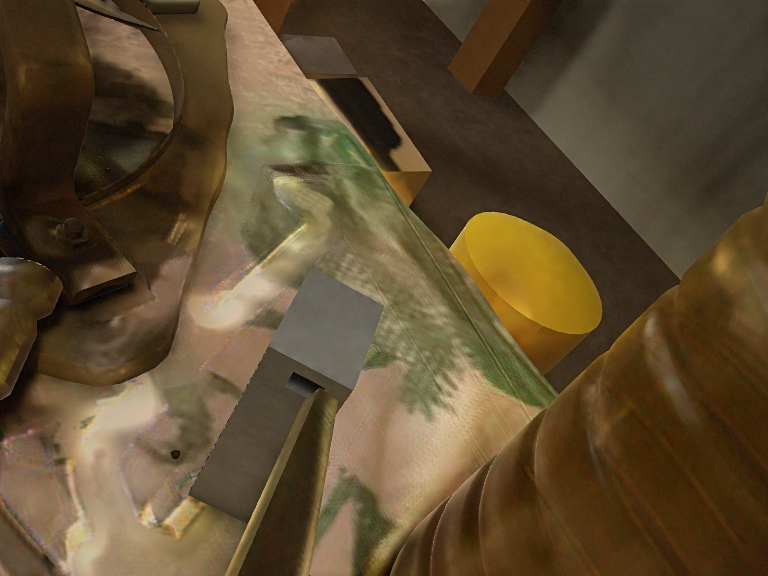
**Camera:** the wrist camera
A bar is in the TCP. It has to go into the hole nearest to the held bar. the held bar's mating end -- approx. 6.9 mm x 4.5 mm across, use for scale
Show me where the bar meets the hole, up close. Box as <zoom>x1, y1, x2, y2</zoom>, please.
<zoom>200, 170, 590, 560</zoom>
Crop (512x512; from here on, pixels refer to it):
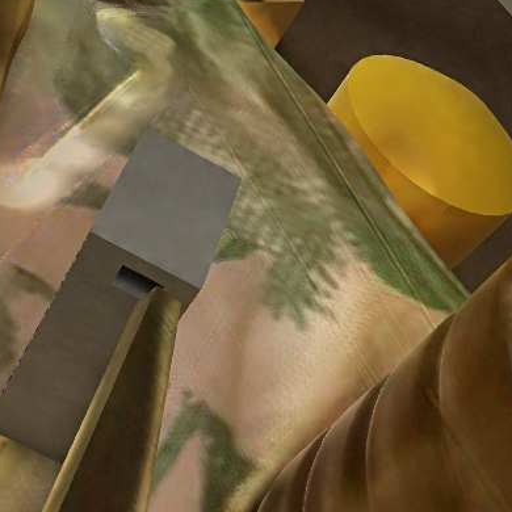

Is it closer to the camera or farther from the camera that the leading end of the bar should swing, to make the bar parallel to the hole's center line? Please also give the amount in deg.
Closer, 9°

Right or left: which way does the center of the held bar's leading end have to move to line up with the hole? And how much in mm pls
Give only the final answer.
Left, 4.2 mm

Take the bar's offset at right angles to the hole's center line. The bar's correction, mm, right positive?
-4.2 mm

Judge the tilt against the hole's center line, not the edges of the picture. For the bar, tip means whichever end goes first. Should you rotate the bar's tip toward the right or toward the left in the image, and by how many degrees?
Toward the right, 4°

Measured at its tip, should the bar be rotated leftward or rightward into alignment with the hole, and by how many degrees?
Rightward, 4°

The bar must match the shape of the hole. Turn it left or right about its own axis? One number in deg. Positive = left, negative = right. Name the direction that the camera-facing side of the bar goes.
+15

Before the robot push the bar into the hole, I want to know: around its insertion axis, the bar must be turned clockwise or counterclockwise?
Counterclockwise

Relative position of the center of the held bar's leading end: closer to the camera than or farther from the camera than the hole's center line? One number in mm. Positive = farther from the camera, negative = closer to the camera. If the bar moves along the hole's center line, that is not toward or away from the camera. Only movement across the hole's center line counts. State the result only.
-15.4

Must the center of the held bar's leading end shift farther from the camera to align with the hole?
Yes

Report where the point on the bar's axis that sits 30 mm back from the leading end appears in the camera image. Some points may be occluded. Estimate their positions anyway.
(113, 458)

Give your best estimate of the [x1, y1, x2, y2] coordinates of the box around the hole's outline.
[110, 264, 164, 305]

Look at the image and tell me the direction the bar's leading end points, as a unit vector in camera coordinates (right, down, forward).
[0.11, -0.49, 0.87]

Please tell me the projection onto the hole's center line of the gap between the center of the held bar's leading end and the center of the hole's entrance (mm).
15.2 mm

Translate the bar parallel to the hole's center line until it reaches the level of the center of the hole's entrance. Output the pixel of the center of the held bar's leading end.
(186, 235)

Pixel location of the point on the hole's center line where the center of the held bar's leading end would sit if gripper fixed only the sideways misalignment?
(107, 351)
